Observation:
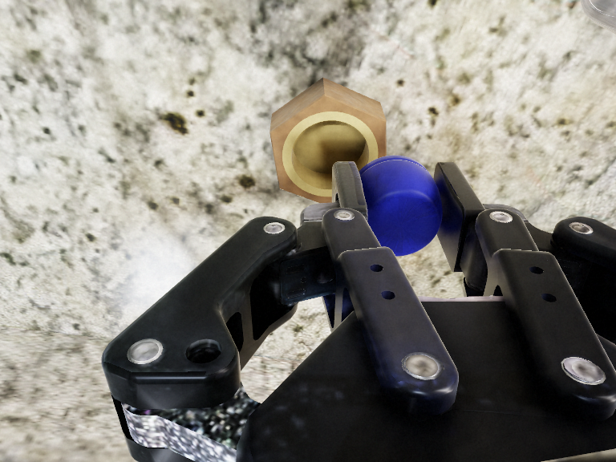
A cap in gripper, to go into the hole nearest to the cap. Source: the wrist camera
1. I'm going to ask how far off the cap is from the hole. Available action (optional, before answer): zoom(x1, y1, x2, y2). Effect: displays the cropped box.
zoom(240, 30, 540, 330)
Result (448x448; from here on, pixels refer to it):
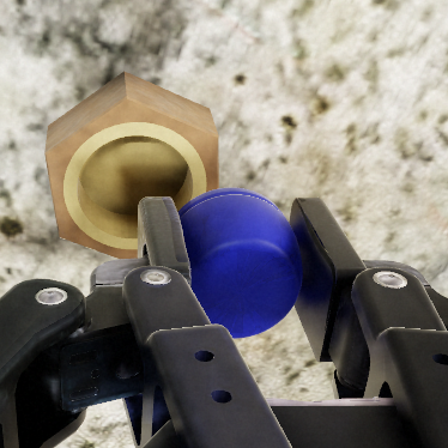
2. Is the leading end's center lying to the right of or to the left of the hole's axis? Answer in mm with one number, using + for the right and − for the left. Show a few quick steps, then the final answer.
Leading end at [224, 241], hole at [134, 189]
Gap along the axis ≈ 30.8 mm
Pushed straight in, it lands at [208, 181]
Its miss has a component of 73.8 px to the right
Scale that way ≈ 3.59 px/mm
Offset = 73.8 / 3.59 = 20.6 mm
Answer: 20.6
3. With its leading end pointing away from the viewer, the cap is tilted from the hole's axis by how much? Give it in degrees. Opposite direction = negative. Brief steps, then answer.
If it were straight, the cap would be seen about 35° from end-on
It's seen about 30° from end-on
Its tail end leans 35 - 30 = 5° toward the viewer, so its leading end points away from the viewer
Answer: 5
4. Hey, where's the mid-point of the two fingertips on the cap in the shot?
[226, 236]
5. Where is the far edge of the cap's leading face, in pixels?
[231, 291]
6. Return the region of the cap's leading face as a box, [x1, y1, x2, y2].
[163, 185, 286, 292]
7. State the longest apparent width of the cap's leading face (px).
124 px
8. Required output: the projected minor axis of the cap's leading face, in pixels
105 px
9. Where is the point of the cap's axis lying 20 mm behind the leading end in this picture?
[238, 284]
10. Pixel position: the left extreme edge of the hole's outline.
[78, 201]
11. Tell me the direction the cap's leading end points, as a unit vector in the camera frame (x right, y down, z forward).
[-0.01, -0.55, 0.84]
